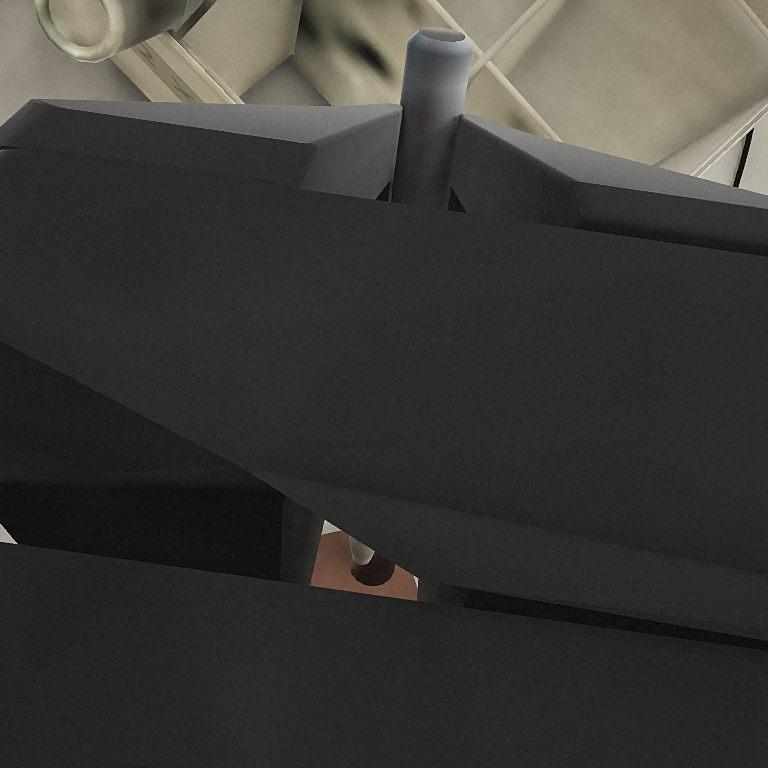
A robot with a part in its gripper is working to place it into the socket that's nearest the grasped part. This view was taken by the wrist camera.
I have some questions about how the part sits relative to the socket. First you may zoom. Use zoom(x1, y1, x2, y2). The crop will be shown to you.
zoom(310, 510, 420, 620)
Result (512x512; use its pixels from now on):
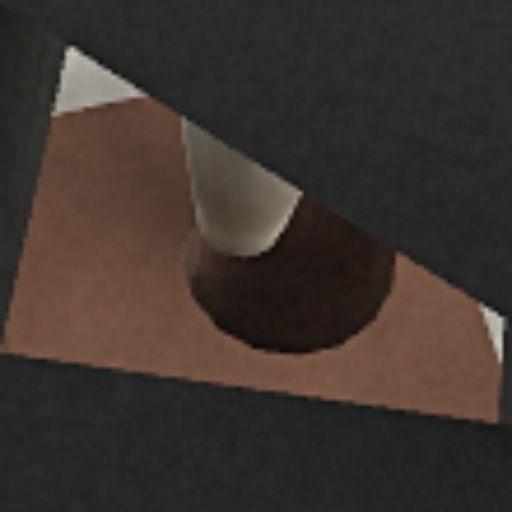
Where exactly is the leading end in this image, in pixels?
[240, 219]
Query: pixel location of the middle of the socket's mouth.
[289, 254]
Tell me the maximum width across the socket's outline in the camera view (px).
216 px
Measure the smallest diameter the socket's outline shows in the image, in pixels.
194 px
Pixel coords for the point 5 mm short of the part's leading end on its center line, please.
[247, 171]
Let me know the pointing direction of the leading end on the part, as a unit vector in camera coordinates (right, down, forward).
[-0.11, 0.73, 0.67]
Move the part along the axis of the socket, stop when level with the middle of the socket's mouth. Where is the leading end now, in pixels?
[236, 245]
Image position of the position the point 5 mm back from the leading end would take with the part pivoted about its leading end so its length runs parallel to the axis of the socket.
[246, 178]
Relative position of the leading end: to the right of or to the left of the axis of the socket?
left
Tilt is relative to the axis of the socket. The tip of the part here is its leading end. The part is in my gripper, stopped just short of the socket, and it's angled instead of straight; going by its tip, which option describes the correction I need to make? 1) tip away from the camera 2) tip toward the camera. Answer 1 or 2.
1
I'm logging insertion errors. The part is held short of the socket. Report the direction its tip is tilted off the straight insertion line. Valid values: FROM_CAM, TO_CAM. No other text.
TO_CAM
